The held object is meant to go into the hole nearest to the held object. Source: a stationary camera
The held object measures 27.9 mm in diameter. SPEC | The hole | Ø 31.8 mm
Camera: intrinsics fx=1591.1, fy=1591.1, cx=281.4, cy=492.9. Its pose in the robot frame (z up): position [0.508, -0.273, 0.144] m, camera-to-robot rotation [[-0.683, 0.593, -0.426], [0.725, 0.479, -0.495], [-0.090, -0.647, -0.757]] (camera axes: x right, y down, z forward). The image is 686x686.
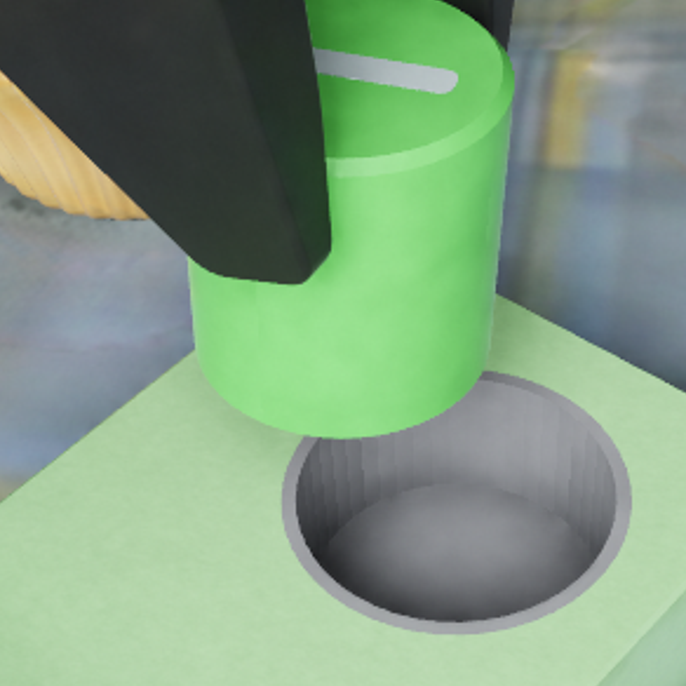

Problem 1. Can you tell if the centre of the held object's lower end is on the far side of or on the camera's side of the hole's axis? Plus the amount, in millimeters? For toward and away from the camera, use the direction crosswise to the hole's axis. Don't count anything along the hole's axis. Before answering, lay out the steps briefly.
Leading end at (342, 341), hole at (454, 492)
Gap along the axis ≈ 16.0 mm
Pushed straight in, it lands at (351, 453)
Its miss has a component of 44.2 px away from the camera
Scale that way ≈ 7.42 px/mm
Offset = 44.2 / 7.42 = 6.0 mm
Final answer: Far side, 6.0 mm

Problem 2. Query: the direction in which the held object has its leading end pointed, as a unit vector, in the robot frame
[0.08, -0.02, -1.00]

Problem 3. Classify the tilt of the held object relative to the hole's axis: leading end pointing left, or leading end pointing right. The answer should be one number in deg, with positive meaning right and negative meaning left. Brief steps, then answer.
Leading end at (342, 341)
30 mm back along its center line: (342, 65)
If it were straight, that would be at (319, 75)
The difference has a component of 23.6 px right
At about 12.3 px/mm, that's 23.6 / 12.3 = 1.9 mm
Its upper end leans asin(1.9 / 30) = 4° that way, so its leading end points left
Final answer: -4

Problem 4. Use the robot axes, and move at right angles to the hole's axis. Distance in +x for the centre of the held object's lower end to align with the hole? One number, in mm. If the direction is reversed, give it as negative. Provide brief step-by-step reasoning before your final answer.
Move right ≈ 10.2 mm, along [-0.68, 0.74, 0.00]
Move away from the camera ≈ -6.0 mm, along [-0.74, -0.68, 0.00]
x: 10.2 × -0.68 + -6.0 × -0.74 = -2.5 mm
Final answer: -2.5

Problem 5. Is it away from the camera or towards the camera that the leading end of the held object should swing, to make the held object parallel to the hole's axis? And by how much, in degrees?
Away, 3°

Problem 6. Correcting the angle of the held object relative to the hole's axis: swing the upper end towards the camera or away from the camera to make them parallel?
Towards

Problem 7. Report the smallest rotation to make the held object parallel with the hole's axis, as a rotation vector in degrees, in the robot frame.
[1, 4, 0]

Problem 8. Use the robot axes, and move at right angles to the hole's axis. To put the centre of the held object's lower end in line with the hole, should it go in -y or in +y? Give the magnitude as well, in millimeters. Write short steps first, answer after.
Move right ≈ 10.2 mm, along [-0.68, 0.74, 0.00]
Move away from the camera ≈ -6.0 mm, along [-0.74, -0.68, 0.00]
y: 10.2 × 0.74 + -6.0 × -0.68 = 11.6 mm
Final answer: +y, 11.6 mm

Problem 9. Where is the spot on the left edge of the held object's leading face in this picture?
(195, 343)

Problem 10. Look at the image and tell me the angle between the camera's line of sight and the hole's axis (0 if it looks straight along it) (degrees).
40°

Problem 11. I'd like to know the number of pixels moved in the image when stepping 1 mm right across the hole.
10.0

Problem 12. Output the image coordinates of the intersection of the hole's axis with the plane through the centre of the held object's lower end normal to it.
(452, 380)
